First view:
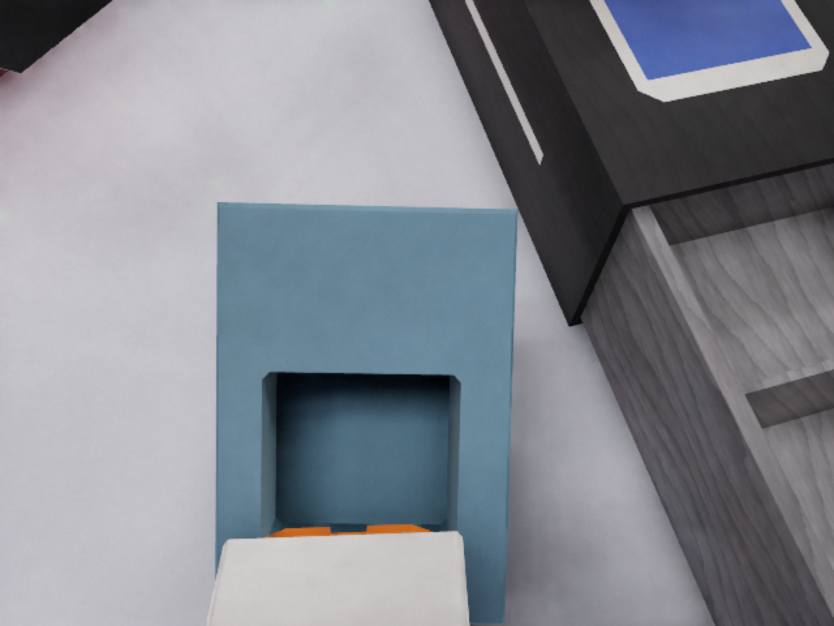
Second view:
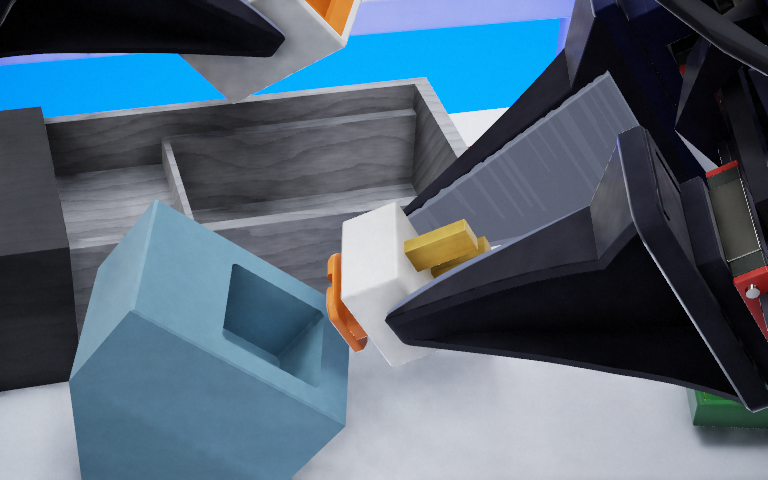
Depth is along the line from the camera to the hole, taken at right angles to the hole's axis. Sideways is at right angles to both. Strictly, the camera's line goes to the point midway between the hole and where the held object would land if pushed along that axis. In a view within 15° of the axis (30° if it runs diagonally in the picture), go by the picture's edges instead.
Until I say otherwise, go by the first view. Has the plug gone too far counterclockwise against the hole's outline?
Yes
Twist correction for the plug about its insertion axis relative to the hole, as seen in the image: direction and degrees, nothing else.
clockwise 4°
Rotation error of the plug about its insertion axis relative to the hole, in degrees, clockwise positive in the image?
-4
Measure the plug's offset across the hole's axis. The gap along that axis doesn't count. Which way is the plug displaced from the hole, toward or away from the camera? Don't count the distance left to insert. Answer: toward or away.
away
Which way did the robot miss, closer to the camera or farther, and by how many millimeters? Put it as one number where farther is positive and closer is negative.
+8.5 mm
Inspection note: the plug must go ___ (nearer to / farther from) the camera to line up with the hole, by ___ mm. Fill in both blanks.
Nearer to, 8.5 mm
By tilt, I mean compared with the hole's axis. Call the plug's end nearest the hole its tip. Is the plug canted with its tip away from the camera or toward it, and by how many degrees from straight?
Tip toward the camera, 26°
